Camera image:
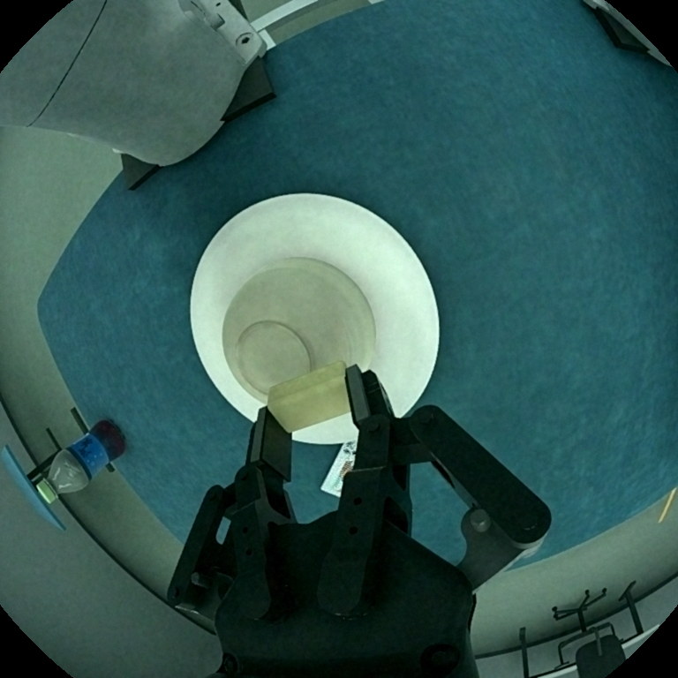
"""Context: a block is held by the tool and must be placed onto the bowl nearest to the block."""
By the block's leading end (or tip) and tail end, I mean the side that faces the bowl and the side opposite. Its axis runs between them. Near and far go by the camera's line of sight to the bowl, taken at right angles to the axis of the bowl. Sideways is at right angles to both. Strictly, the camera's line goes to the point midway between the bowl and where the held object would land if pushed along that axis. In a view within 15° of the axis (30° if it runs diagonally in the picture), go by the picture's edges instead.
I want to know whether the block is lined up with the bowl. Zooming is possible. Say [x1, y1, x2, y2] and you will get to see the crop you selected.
[120, 180, 460, 520]
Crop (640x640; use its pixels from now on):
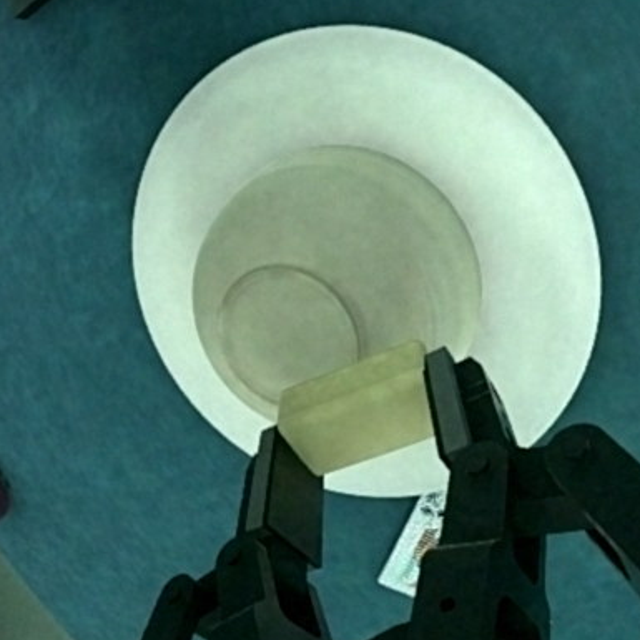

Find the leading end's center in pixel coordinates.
[363, 391]

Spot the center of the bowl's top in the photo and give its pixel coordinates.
[285, 341]

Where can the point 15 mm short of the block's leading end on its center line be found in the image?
[367, 431]

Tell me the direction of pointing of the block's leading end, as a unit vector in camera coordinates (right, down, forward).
[-0.13, -0.56, 0.82]

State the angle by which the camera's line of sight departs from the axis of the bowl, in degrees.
34°

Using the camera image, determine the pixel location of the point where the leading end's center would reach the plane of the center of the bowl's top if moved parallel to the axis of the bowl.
[380, 362]

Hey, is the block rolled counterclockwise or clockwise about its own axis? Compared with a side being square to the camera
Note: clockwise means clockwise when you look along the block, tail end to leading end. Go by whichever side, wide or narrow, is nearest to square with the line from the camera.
Counterclockwise

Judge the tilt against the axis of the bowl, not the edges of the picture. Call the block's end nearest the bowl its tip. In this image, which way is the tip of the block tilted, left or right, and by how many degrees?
Left, 24 degrees

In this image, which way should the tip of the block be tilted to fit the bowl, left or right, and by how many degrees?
Right, 24 degrees

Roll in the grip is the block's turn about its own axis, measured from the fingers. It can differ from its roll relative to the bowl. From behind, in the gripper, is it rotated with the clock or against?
with
